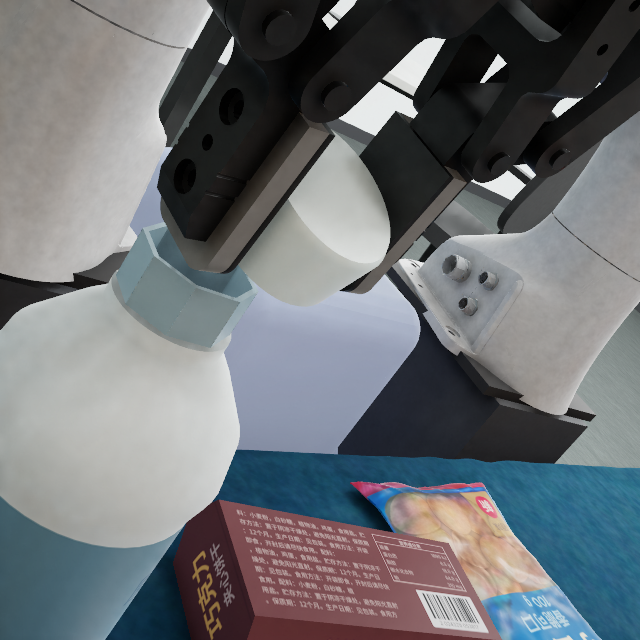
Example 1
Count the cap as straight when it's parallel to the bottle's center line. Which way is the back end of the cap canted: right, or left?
It's canted right.
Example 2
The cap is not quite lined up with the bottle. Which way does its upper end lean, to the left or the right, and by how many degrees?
To the right, 17°
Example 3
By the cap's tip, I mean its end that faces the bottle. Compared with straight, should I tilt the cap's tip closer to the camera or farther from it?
Closer to the camera.
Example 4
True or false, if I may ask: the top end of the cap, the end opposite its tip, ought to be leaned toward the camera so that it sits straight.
False
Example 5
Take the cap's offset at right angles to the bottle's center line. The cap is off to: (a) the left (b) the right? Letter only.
b
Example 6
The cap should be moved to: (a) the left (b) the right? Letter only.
a
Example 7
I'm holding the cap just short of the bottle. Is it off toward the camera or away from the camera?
It's off toward the camera.
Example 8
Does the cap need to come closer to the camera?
No.
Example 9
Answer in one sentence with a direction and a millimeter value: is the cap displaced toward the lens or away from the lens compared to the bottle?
It is displaced 11 mm toward the lens.
